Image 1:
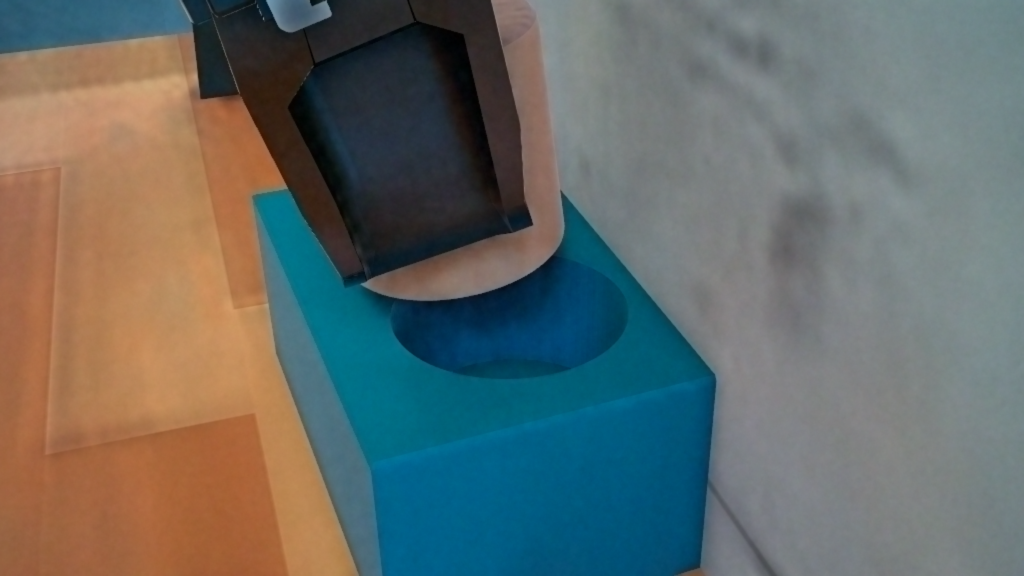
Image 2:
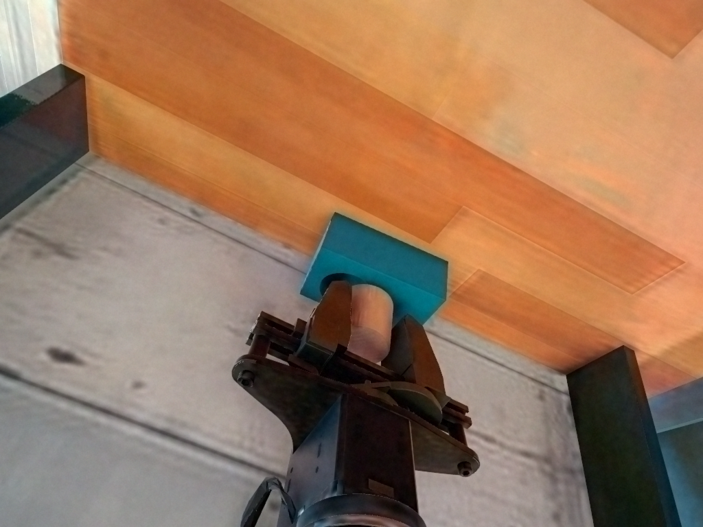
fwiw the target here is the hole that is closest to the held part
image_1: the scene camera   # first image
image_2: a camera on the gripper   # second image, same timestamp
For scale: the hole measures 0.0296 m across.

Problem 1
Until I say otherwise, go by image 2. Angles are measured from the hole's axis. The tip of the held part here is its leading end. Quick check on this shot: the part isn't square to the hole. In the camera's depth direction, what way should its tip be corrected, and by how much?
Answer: Toward the camera, 6°

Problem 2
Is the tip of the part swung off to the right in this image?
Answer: No.

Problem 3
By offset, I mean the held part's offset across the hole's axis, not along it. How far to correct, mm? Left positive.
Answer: 11.7 mm

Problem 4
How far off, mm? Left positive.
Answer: -11.7 mm
